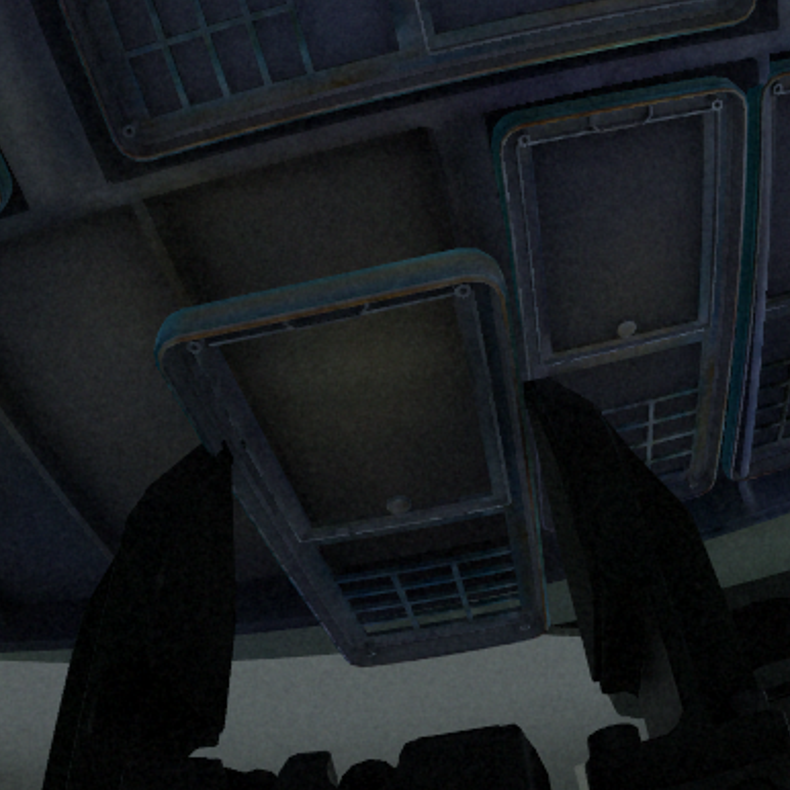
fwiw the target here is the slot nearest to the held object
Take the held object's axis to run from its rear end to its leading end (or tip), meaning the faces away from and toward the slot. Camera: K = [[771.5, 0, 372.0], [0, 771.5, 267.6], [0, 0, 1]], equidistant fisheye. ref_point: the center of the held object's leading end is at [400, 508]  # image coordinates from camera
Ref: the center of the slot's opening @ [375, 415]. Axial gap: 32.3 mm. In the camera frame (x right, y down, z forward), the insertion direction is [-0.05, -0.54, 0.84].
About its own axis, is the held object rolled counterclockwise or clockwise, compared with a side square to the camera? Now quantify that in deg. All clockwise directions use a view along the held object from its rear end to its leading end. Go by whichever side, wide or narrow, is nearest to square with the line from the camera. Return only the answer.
Counterclockwise, 8°

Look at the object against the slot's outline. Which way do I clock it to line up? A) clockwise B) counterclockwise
B

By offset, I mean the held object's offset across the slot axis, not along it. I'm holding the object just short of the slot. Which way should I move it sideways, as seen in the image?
Left.

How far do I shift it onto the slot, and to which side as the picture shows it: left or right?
4 mm to the left

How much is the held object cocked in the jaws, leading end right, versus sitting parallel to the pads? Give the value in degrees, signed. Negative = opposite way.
0

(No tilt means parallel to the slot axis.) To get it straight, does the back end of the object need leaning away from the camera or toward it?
Toward the camera

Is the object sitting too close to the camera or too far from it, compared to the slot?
Too close

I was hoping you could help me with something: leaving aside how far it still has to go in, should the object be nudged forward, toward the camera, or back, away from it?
back

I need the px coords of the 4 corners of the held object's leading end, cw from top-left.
[151, 310], [492, 235], [545, 611], [350, 644]

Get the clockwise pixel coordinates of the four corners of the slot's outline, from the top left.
[140, 200], [432, 117], [531, 549], [340, 589]

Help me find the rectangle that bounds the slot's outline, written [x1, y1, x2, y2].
[140, 117, 531, 589]

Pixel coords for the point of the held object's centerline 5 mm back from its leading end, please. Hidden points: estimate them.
[402, 527]

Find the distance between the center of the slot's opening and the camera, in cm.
18.9 cm

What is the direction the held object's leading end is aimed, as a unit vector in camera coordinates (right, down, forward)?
[-0.06, -0.61, 0.79]

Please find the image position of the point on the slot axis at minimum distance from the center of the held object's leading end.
[383, 518]

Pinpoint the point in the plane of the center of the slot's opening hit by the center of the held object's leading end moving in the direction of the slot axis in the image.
[390, 404]

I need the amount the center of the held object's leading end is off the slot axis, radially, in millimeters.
5 mm
